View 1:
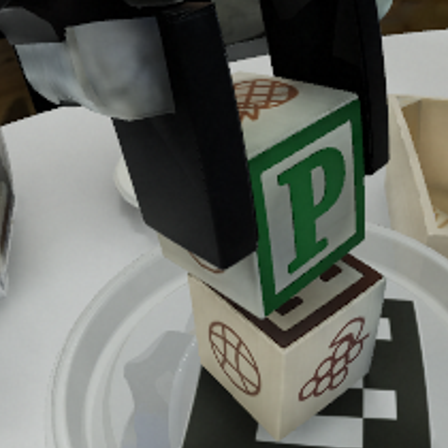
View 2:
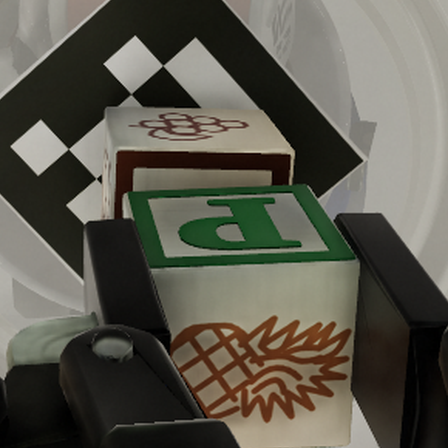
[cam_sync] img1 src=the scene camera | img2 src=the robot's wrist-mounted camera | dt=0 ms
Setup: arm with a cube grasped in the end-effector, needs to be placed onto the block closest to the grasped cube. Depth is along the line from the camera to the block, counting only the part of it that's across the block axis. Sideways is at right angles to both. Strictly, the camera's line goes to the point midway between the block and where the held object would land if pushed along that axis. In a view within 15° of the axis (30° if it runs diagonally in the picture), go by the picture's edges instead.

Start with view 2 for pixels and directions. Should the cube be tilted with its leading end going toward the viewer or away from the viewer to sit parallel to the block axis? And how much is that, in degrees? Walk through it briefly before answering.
Leading end at [214, 271]
20 mm back along its center line: [237, 329]
If it were straight, that would be at [233, 321]
The difference has a component of 9.3 px away from the viewer
At about 6.34 px/mm, that's 9.3 / 6.34 = 1.5 mm
Its rear end leans asin(1.5 / 20) = 4° that way, so its leading end points toward the viewer
Answer: away, 4 deg
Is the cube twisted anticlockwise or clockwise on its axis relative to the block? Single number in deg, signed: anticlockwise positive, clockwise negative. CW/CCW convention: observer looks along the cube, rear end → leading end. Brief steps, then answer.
Across its leading end, its midline runs from [123, 275] to [305, 267]
Matched to the block, that would run from [123, 270] to [305, 272]
So it's rolled about 3° anticlockwise
Answer: 3
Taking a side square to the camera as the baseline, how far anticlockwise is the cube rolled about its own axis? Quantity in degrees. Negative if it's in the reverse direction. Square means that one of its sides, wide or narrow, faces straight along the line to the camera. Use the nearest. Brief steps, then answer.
Across its leading end, its midline runs from [123, 275] to [305, 267]
Square to the camera, that would run from [129, 303] to [301, 238]
So it's rolled about 20° clockwise
Answer: -20
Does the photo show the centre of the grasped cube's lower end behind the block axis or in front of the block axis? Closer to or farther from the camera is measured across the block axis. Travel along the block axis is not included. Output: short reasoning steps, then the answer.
View 2: leading end at [214, 271], block at [199, 235]
View 1: leading end at [263, 247], block at [286, 272]
Let g be the gap along the axis, d the offset away from view 2's camera, and s the offset to the right in view 2
s ≈ 0.3 mm
In view 2 it looks 6.3 mm out along the axis: 0.35 g + 0.94 d = 6.3
In view 1 it looks 4.7 mm out along the axis: 0.76 g + 0.26 d - 0.59 s = 4.7
Solving: g = 4.7 mm, d = 4.9 mm
Answer: behind
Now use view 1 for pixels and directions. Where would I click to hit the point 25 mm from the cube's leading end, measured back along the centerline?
[244, 130]
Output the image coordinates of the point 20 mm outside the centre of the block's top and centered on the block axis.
[284, 184]
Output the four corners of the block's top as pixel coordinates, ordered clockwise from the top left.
[184, 270], [287, 212], [389, 275], [283, 353]
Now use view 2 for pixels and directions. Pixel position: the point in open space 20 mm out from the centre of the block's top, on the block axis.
[215, 280]
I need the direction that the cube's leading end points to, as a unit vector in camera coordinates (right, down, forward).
[-0.02, -0.34, 0.94]
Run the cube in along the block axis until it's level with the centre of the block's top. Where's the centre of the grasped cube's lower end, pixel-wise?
[210, 261]
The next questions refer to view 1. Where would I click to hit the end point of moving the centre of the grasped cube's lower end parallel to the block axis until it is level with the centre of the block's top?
[263, 266]
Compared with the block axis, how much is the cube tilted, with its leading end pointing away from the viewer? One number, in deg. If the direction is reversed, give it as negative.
-1
